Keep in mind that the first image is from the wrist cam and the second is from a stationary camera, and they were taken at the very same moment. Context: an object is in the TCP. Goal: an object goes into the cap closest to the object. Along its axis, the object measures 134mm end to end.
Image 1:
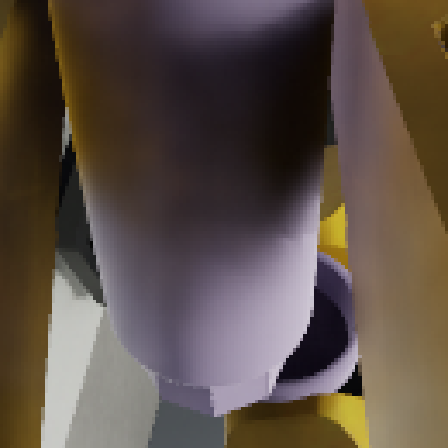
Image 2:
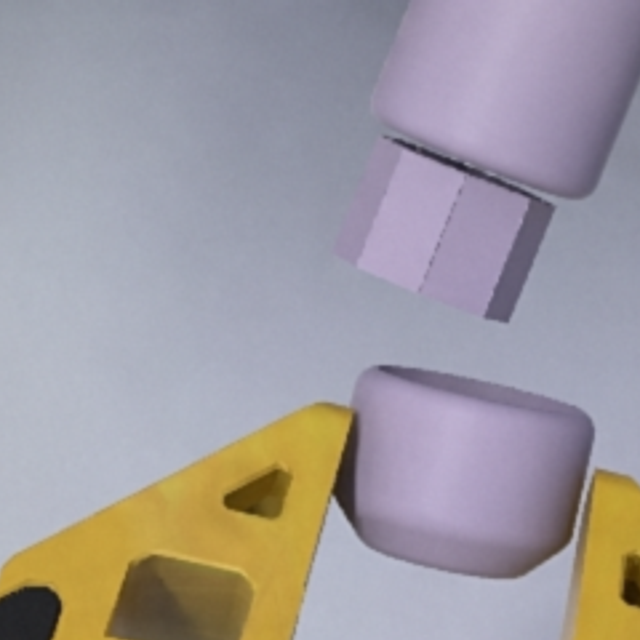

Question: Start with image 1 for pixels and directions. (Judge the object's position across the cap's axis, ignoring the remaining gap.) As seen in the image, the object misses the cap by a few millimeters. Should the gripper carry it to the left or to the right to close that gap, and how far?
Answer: To the right, 7.9 mm
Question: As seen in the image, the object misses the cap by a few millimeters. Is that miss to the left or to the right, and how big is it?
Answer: To the left, 7.9 mm
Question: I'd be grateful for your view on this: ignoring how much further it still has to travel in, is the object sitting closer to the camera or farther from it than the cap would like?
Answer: closer
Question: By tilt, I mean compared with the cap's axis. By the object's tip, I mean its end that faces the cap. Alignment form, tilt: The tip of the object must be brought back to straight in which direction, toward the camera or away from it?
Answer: The tip must be brought back 9.7° away from the camera.
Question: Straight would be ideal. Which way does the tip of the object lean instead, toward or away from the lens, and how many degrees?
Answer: Toward the lens, 9.7°
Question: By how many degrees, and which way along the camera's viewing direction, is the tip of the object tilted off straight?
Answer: 9.7° toward the camera
